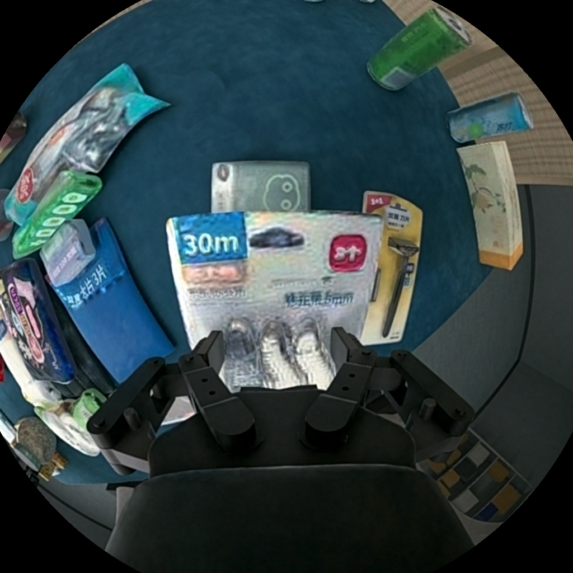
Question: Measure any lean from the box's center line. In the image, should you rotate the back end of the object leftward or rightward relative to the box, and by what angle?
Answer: Rightward, 11°
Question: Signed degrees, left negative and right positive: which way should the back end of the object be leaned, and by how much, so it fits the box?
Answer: +11°
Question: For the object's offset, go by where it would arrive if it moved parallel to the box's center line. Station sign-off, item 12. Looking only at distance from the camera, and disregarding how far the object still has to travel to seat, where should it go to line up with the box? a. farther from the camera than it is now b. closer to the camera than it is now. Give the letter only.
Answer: a
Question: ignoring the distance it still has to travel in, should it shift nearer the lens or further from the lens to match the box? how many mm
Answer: further from the lens, 5.5 mm
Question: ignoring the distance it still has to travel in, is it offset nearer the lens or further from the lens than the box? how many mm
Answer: nearer the lens, 5.5 mm
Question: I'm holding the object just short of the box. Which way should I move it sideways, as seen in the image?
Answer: Left.
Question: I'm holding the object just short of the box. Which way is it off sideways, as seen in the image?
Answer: Right.
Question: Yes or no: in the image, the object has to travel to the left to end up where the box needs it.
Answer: Yes
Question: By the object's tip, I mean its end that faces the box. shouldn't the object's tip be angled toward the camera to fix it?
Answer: no
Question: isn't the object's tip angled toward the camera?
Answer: yes
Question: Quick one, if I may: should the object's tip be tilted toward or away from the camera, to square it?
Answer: Away
